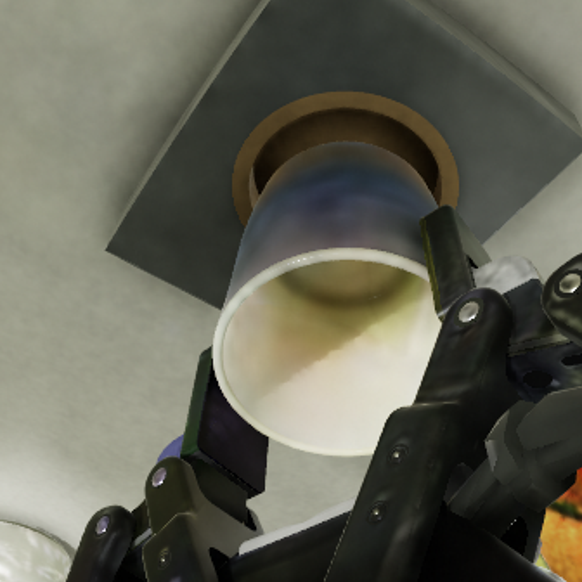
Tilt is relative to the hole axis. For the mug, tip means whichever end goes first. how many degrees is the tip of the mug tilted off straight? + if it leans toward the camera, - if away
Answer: -7°
